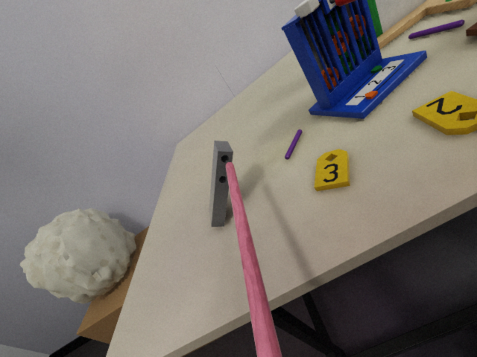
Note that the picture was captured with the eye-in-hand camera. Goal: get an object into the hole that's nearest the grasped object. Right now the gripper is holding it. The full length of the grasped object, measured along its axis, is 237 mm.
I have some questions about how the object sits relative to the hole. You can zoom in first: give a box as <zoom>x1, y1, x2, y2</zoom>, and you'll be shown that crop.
<zoom>180, 110, 280, 210</zoom>
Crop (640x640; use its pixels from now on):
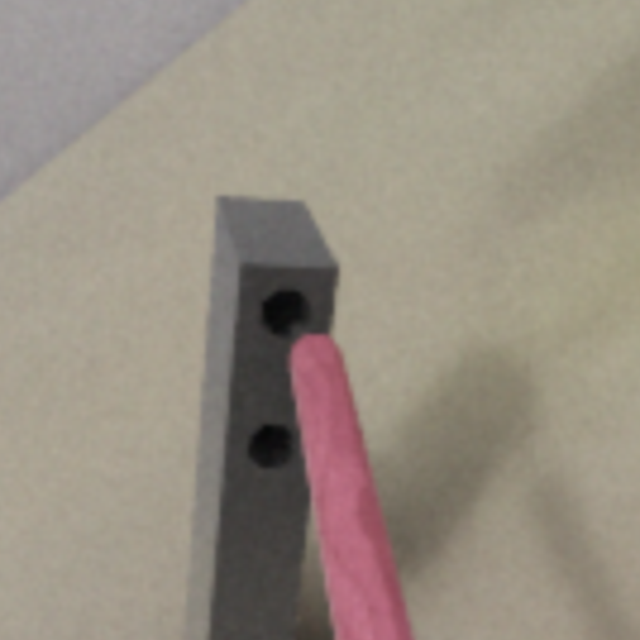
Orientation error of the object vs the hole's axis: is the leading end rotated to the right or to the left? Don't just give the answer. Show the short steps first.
Leading end at (312, 341)
50 mm back along its center line: (341, 480)
If it were straight, that would be at (367, 472)
The difference has a component of 27.4 px to the left
At about 6.63 px/mm, that's 27.4 / 6.63 = 4.1 mm
Its rear end leans asin(4.1 / 50) = 5° that way, so its leading end points to the right
=> Right
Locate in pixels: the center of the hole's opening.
(286, 313)
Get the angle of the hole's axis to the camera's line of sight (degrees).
24
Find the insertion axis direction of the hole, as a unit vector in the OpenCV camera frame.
[-0.21, -0.46, 0.86]
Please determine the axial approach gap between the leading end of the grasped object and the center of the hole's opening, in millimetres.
14.3
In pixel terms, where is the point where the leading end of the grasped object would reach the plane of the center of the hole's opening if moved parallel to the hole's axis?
(299, 312)
